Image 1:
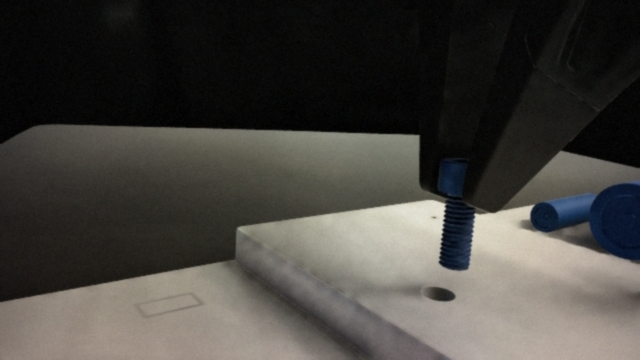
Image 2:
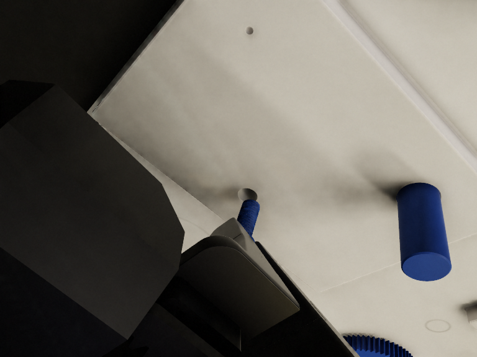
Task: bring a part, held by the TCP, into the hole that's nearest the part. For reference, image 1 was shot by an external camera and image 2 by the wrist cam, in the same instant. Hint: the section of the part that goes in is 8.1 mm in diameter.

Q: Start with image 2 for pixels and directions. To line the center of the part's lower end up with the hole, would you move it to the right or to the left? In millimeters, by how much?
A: Left, 2.9 mm

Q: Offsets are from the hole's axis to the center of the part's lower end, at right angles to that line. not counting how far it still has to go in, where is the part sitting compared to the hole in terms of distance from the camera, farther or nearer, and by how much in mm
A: nearer, 2.5 mm
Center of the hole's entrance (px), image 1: (438, 293)
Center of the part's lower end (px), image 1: (453, 265)
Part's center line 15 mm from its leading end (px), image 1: (459, 211)
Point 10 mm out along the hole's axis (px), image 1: (442, 258)
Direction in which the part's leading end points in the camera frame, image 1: [-0.05, 0.98, 0.19]
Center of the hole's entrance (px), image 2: (247, 195)
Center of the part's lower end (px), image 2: (251, 205)
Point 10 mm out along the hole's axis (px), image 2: (242, 211)
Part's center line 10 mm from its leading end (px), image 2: (246, 222)
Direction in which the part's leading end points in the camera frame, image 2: [0.24, -0.64, 0.73]
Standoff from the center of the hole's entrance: 7.8 mm
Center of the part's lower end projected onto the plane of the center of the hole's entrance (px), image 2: (254, 193)
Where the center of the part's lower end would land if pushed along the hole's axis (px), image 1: (450, 292)

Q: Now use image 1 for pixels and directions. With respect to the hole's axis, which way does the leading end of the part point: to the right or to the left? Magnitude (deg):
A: Right, 1.0°

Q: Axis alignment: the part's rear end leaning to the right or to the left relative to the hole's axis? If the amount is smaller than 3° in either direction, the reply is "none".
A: none
